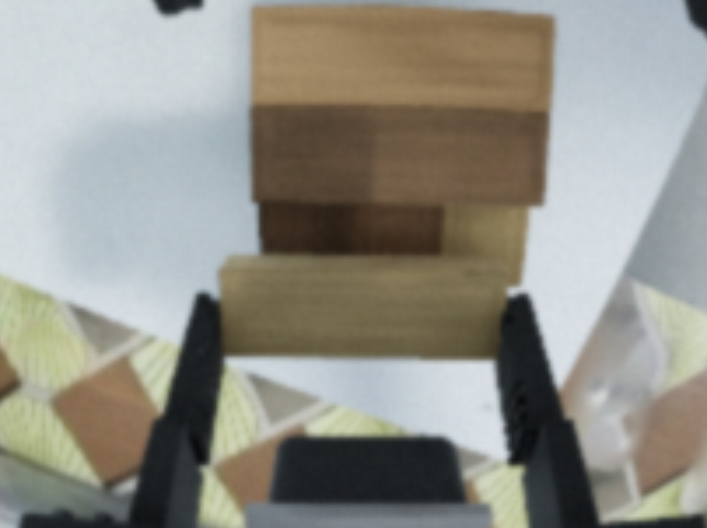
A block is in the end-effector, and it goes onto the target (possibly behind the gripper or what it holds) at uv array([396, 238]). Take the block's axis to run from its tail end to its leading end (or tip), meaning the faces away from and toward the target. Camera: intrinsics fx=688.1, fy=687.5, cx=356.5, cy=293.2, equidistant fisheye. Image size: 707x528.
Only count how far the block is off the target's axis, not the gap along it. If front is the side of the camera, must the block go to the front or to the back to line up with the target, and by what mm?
To the front, 12.9 mm.
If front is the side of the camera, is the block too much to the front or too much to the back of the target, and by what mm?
Too much to the back, 12.9 mm.
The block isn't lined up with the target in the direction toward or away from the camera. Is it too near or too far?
Too far
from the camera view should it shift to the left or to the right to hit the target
to the right
